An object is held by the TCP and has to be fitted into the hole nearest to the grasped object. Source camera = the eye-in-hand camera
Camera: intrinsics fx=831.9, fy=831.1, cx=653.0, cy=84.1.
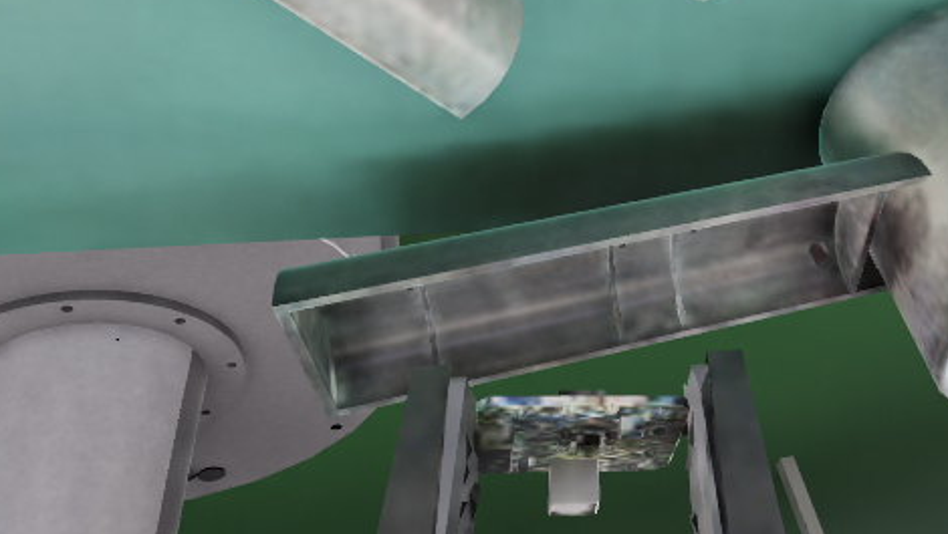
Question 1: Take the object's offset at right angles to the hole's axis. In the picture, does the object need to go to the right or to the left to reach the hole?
It needs to go to the right.

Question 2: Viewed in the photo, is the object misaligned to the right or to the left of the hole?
Left

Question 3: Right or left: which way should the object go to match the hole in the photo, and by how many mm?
Right, 7.1 mm

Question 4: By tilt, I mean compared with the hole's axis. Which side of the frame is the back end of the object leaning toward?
Left

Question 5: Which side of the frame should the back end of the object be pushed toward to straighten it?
Right

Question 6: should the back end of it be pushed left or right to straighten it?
right

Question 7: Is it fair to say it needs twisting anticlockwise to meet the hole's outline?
Yes

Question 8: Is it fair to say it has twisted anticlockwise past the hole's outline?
No

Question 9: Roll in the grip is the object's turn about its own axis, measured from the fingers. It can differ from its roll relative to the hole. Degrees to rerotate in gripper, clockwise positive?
-7°

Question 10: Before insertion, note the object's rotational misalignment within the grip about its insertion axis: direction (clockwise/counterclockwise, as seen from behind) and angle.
Clockwise, 7°

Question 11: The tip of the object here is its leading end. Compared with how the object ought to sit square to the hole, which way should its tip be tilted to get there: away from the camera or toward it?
Away from the camera

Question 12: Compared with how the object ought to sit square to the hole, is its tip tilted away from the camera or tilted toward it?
Toward it

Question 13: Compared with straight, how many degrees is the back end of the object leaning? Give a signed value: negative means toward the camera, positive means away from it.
+3°

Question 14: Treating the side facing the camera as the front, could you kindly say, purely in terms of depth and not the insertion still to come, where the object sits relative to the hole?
In front of it

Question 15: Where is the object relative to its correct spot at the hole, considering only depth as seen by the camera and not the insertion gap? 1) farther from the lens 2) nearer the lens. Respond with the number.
2
